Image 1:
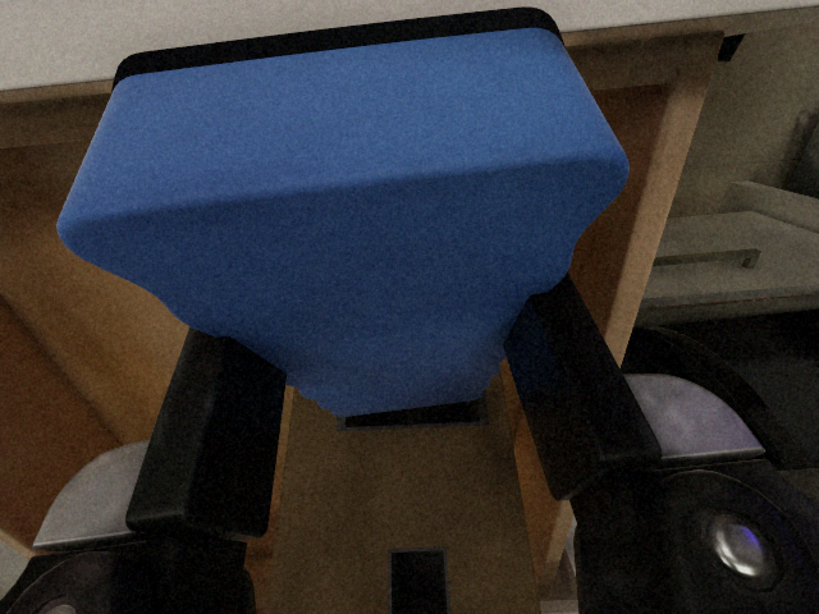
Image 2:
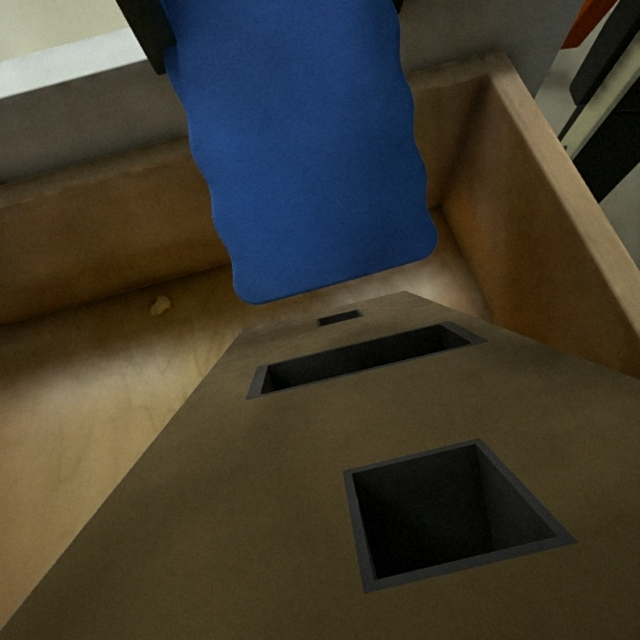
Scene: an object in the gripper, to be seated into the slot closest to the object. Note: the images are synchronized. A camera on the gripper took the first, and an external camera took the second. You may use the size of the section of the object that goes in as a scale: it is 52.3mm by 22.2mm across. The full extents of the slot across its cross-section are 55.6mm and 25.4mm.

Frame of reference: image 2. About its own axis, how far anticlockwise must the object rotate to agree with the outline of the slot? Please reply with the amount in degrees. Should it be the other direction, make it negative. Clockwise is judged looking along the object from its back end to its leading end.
-4

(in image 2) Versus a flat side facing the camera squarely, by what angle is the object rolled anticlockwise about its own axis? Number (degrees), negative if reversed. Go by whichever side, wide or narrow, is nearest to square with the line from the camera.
8

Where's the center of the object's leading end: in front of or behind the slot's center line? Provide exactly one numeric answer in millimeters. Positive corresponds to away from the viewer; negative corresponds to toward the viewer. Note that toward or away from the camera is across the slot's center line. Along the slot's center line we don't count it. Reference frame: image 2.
0

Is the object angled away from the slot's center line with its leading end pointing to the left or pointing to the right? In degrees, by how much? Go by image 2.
right, 1 degree

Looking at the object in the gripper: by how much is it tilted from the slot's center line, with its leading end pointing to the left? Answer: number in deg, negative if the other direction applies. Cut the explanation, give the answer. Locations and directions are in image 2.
-1

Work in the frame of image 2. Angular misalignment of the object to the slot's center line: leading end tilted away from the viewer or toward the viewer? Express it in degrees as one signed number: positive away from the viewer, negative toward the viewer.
3

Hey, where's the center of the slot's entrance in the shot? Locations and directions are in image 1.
[411, 393]

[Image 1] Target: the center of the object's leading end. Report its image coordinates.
[405, 378]

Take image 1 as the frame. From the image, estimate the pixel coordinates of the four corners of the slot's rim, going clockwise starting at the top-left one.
[347, 367], [473, 361], [480, 421], [344, 427]

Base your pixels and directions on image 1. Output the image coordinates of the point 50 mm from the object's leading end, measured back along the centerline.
[392, 325]

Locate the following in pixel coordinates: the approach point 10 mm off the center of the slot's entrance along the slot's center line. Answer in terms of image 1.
[410, 386]

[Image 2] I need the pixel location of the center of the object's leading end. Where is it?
[336, 280]

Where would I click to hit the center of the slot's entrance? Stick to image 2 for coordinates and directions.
[359, 355]

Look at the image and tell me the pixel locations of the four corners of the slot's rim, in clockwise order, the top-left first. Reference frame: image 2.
[267, 365], [439, 324], [474, 343], [258, 395]

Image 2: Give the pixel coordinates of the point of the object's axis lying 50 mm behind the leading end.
[286, 80]

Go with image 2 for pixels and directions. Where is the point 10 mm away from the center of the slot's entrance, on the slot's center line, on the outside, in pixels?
[351, 321]

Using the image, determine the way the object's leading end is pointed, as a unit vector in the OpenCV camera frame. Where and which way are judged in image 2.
[0.25, 0.94, 0.22]

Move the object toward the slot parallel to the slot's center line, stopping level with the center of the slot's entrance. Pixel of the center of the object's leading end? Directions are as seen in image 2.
[354, 357]

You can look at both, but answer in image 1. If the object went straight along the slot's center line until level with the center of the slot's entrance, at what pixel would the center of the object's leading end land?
[407, 394]
